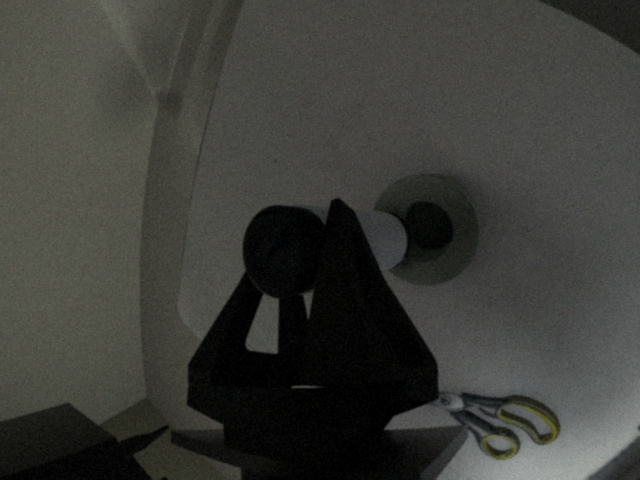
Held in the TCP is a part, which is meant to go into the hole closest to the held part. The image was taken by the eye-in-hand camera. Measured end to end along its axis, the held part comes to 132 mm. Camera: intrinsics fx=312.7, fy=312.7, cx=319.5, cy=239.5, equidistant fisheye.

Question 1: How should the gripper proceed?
Swing the part's rear end 2.2 degrees to the right and 9.8 degrees toward the bottom of the picture, pivoting on its leading end. Move the part 28 mm to the right and 9 mm toward the top of the picture. Then push it straight in.
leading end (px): (384, 240)
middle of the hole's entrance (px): (422, 232)
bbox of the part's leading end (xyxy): [358, 211, 411, 269]
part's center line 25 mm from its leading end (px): (371, 242)
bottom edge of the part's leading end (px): (380, 269)
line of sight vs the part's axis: 20.3 degrees
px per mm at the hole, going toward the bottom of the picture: 1.4
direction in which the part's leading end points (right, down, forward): [0.53, -0.04, 0.85]

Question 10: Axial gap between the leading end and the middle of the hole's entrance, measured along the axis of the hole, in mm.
Unclear at this size: probably 0 to 10 mm. A closer look would help.
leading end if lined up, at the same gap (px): (421, 233)
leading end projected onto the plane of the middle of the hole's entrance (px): (385, 239)
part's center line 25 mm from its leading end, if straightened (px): (372, 249)
